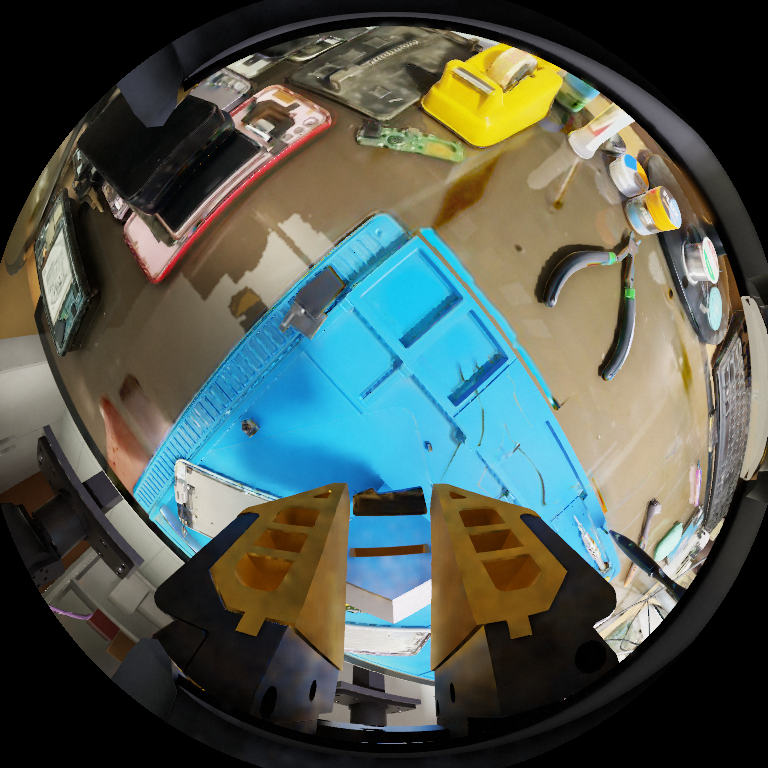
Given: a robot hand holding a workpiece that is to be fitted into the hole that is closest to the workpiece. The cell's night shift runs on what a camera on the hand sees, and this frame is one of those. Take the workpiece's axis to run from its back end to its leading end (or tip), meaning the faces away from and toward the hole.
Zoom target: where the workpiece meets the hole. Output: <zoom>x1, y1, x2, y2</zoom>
<zoom>340, 470, 490, 620</zoom>
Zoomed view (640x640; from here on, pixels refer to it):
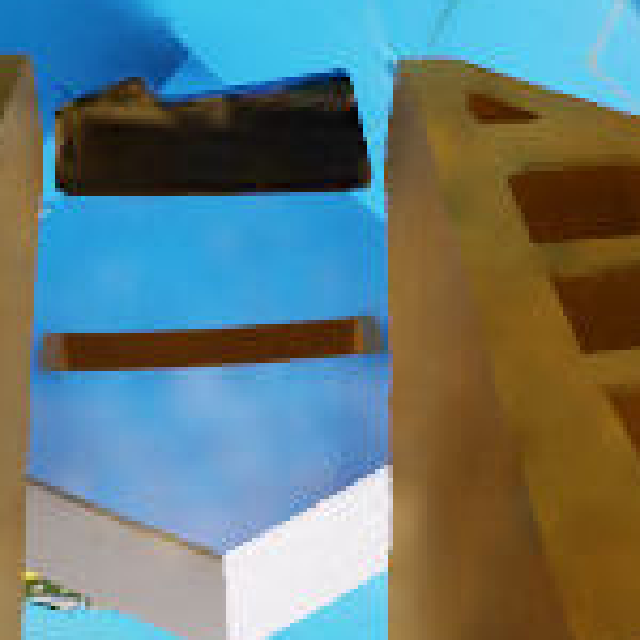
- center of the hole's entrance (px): (210, 347)
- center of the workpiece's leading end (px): (214, 191)
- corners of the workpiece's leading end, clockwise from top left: (62, 185), (368, 180), (370, 191), (58, 197)
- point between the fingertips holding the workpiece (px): (215, 93)
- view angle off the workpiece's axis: 60°
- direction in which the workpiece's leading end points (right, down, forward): [0.03, 1.00, 0.05]
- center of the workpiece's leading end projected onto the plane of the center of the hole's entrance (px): (223, 382)
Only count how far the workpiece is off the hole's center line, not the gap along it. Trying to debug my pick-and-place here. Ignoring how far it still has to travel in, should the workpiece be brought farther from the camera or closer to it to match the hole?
Farther
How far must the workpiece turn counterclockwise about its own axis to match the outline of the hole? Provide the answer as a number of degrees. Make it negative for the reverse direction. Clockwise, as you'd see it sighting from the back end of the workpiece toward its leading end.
+3
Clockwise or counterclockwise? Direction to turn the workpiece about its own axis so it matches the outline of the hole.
counterclockwise
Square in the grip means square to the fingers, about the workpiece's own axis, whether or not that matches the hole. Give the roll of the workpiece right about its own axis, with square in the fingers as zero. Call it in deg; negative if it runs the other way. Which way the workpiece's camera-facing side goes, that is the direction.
0
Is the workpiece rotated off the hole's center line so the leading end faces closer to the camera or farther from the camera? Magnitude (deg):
closer, 8°
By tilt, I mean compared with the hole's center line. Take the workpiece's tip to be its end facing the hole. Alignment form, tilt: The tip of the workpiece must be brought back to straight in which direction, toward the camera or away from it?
The tip must be brought back 8° away from the camera.
